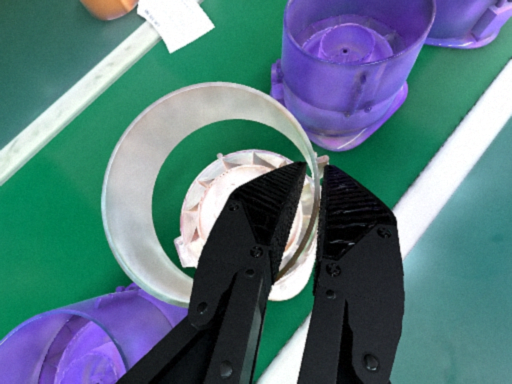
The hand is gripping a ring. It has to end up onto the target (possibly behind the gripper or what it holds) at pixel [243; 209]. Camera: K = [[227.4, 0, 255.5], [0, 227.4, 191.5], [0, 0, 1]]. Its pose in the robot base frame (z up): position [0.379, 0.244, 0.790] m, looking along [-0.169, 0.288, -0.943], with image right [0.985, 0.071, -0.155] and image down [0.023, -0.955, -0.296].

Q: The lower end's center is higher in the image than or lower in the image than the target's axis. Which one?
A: Higher
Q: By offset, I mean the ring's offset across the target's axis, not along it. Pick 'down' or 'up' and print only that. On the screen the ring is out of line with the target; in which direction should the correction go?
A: down
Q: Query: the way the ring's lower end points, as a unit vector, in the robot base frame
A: [0.01, 0.14, -0.99]
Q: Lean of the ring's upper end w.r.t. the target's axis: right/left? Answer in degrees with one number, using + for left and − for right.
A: 1
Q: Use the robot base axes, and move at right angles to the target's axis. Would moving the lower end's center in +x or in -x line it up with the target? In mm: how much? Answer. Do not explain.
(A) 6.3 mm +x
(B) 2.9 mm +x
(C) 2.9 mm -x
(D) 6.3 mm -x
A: A
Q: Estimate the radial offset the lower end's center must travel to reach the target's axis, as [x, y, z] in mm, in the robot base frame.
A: [6.3, -2.5, 0.0]
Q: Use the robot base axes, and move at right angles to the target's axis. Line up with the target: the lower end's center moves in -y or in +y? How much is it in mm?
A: -y, 2.5 mm
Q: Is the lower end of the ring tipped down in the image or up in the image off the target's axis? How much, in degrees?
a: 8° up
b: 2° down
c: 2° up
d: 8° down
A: a
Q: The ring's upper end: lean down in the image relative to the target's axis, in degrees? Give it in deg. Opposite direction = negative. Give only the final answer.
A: 8
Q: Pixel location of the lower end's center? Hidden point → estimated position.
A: [228, 198]
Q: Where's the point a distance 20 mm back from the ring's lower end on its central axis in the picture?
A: [219, 194]
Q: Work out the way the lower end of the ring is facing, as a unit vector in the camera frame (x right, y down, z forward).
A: [0.18, 0.16, 0.97]
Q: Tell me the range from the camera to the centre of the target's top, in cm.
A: 18.4 cm
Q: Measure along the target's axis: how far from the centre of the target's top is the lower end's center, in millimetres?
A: Can't tell exactly from this far: roughly 18 to 38 mm. A closer look would settle it.
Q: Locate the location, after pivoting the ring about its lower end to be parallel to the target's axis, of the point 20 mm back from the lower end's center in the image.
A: [220, 190]
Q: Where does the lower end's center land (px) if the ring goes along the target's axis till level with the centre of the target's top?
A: [236, 206]
